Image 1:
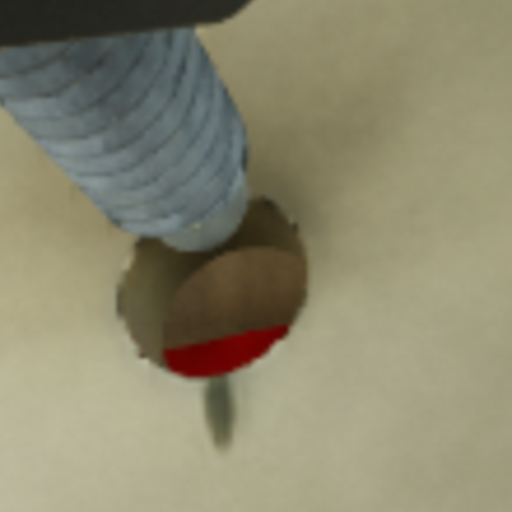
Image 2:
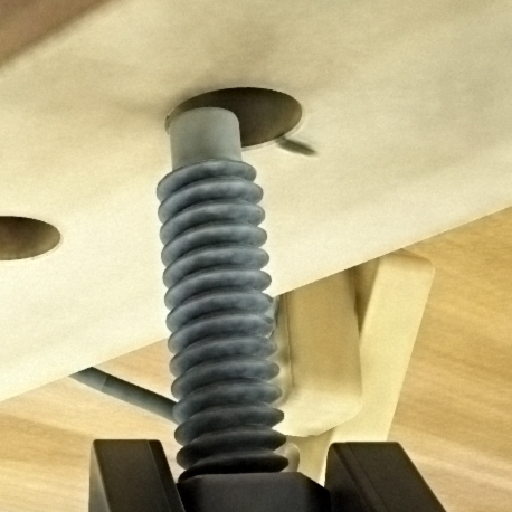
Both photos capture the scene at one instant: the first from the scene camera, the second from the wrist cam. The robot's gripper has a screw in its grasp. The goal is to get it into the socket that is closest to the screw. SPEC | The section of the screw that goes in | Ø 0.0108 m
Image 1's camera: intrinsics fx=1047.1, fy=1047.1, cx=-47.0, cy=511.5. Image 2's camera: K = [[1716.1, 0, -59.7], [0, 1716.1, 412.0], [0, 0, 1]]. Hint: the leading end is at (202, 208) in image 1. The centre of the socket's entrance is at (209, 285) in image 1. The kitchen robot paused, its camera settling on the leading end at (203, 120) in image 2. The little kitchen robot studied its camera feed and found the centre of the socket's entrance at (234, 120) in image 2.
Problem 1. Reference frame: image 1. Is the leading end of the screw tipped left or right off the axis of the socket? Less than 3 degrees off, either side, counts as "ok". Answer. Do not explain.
ok
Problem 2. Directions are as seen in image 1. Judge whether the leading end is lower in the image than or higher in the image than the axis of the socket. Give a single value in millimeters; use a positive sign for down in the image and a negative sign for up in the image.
-5.5
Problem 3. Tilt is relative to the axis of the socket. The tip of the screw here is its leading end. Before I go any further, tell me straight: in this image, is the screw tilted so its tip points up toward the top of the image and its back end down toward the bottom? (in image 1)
Yes
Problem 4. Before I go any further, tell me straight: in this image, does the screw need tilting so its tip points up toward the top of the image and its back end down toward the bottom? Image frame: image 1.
No
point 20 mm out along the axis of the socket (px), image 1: (113, 166)
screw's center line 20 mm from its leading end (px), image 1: (105, 76)
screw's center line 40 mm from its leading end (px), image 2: (234, 485)
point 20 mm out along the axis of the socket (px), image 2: (245, 292)
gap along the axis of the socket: 1.9 mm
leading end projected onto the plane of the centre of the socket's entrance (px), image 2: (202, 104)
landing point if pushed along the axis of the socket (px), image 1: (209, 218)
